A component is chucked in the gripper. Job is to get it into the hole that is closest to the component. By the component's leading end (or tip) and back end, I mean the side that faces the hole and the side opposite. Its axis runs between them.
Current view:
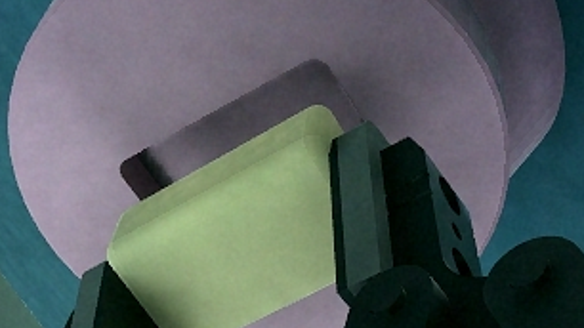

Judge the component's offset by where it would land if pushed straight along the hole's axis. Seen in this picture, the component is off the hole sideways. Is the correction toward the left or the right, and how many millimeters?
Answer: Toward the left, 1.9 mm
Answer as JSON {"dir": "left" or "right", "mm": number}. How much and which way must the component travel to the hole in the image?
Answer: {"dir": "left", "mm": 1.9}
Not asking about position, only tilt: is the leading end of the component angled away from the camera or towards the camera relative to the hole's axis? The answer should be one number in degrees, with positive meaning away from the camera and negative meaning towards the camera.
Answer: +4.5
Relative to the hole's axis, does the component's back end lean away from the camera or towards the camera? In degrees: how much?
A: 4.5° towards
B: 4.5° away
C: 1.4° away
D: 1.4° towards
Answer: A
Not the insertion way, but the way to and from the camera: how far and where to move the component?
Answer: 1.8 mm farther from the camera
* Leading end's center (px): (254, 209)
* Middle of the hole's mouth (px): (252, 169)
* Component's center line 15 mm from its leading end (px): (244, 257)
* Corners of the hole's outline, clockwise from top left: (110, 168), (318, 53), (400, 171), (195, 269)
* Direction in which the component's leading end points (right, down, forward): [0.12, -0.53, 0.84]
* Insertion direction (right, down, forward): [0.13, -0.59, 0.80]
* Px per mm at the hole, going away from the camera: 4.6
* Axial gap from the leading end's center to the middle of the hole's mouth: 1.45 cm
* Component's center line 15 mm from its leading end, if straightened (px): (243, 263)
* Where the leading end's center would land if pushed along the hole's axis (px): (264, 163)
